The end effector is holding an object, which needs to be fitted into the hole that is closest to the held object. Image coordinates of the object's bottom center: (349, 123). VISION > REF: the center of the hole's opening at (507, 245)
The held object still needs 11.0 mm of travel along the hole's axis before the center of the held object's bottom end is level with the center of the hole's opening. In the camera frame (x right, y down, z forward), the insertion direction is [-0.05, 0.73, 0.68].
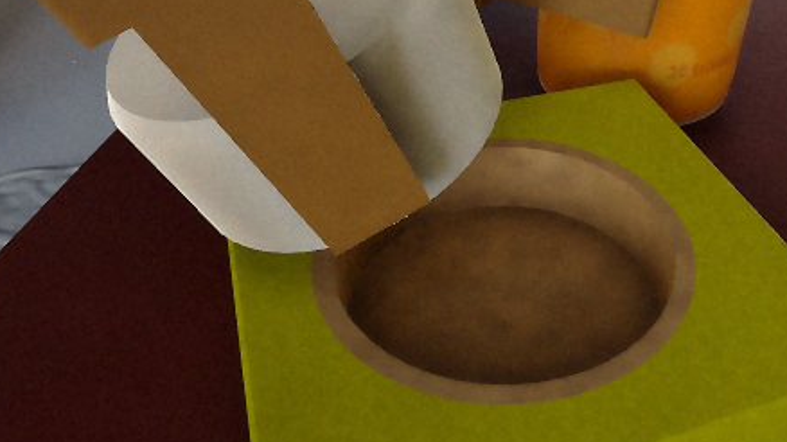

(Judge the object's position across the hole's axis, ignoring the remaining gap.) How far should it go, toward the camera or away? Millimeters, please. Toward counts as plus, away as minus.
+19.9 mm
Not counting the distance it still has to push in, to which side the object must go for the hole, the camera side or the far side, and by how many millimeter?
To the camera side, 19.9 mm.
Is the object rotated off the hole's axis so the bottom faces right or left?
right
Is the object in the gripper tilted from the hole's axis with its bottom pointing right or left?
right
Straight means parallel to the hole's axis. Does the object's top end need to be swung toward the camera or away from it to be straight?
The top end needs to be swung away from the camera.
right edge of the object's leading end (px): (501, 75)
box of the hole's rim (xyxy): [333, 147, 675, 385]
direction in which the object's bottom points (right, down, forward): [0.23, 0.60, 0.77]
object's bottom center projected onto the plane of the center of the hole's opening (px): (358, 178)
